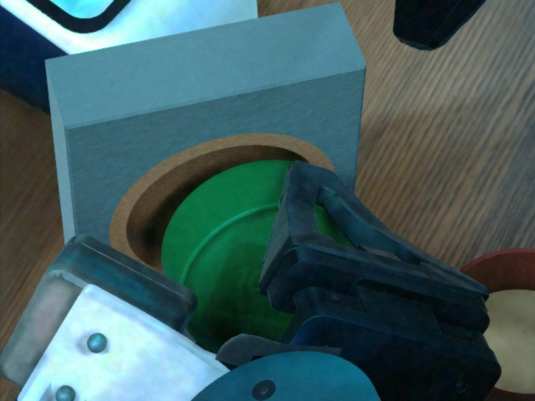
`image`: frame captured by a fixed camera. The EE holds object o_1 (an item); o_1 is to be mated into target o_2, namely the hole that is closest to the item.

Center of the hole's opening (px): [224, 212]
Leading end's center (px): [258, 242]
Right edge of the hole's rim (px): [319, 178]
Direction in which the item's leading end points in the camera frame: [-0.25, -0.57, 0.79]
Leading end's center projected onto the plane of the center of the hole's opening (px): [248, 215]
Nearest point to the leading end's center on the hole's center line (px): [233, 239]
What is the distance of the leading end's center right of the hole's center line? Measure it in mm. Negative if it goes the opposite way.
7.4
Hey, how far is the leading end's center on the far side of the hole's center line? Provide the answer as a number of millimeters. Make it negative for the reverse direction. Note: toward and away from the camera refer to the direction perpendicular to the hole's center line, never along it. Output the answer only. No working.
6.5
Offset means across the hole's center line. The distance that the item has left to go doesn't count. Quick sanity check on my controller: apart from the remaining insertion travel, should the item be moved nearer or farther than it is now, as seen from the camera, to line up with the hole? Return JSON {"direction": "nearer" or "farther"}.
{"direction": "nearer"}
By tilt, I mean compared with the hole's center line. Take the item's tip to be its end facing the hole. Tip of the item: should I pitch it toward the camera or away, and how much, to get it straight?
Toward, 16°
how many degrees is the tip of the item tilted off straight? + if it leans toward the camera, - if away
-16°
